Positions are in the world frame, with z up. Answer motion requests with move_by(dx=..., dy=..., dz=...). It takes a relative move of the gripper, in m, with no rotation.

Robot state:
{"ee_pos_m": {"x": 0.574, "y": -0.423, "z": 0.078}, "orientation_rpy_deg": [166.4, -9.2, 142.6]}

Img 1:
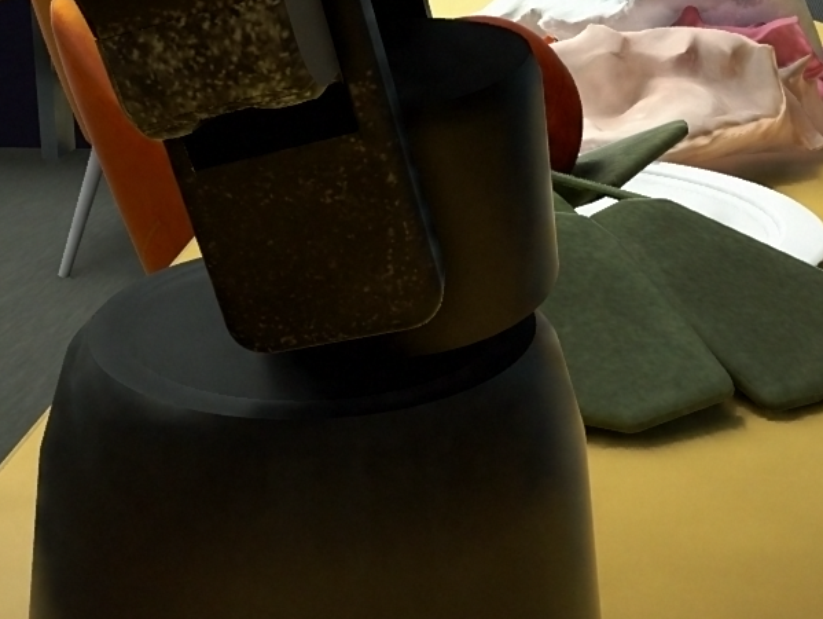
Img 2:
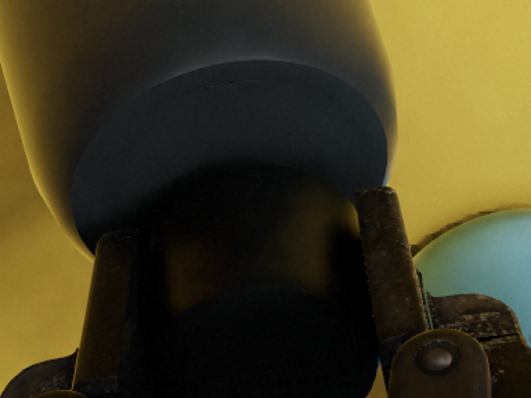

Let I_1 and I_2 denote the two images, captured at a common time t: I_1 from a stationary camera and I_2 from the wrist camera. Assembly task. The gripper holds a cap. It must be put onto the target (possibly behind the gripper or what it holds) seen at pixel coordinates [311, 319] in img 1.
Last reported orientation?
[166.4, -9.2, 142.6]
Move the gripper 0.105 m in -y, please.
move_by(dx=0.000, dy=-0.105, dz=0.000)
